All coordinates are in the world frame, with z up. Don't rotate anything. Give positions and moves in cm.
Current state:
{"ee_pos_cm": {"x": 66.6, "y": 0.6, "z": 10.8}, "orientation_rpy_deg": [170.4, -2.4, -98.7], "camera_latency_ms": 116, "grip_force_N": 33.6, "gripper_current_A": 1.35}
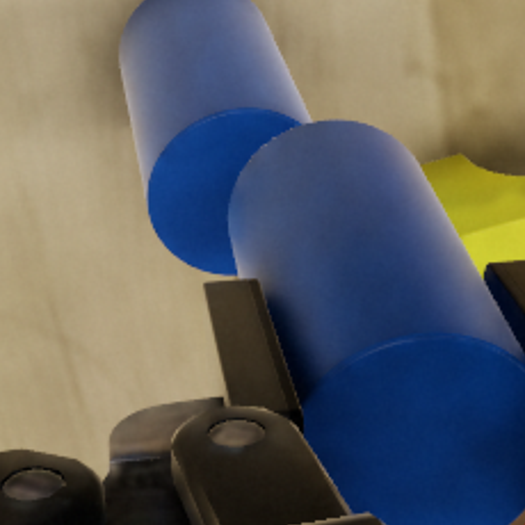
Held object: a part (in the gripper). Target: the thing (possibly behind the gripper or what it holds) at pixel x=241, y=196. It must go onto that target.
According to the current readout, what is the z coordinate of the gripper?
10.8
